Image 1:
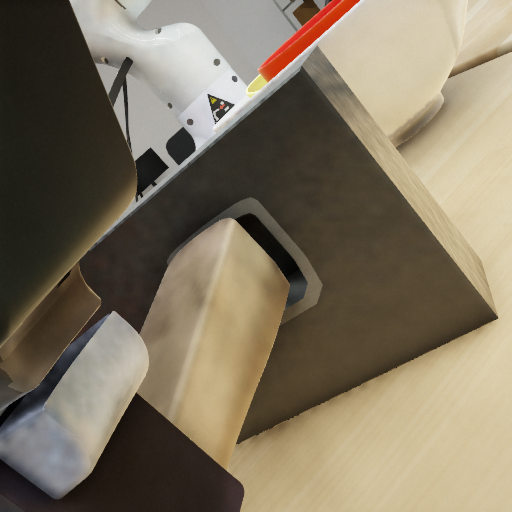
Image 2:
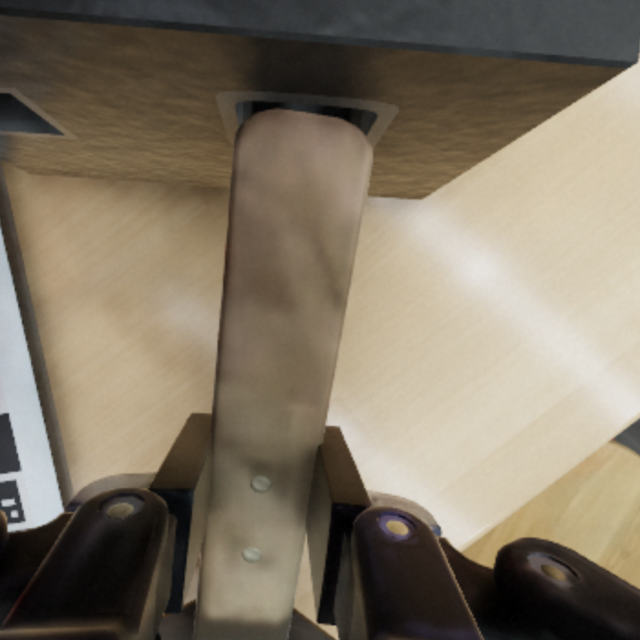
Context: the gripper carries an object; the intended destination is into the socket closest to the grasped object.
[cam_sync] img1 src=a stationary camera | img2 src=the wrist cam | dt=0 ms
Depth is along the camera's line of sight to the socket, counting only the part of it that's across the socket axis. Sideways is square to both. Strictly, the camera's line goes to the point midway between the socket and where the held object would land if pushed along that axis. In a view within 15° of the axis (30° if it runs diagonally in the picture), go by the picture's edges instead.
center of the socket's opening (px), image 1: (246, 274)
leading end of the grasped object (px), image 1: (236, 267)
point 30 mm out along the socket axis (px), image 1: (216, 343)
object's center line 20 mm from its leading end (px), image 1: (212, 312)
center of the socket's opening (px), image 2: (302, 135)
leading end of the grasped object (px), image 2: (304, 135)
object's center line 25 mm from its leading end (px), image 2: (289, 256)
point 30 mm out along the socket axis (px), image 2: (295, 274)
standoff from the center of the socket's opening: 1 mm
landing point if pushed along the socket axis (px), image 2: (304, 128)
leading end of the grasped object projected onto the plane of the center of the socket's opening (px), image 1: (237, 264)

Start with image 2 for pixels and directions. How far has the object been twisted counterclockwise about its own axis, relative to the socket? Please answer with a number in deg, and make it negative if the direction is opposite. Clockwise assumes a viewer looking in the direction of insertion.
0

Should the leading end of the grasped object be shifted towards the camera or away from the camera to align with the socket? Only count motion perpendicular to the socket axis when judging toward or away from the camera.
away

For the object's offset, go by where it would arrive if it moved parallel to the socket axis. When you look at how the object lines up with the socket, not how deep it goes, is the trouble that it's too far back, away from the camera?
No

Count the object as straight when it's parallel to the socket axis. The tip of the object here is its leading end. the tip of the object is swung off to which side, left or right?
right

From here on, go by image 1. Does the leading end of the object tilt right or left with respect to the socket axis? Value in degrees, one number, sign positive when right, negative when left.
1

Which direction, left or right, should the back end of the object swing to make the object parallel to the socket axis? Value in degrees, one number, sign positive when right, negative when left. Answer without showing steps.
1
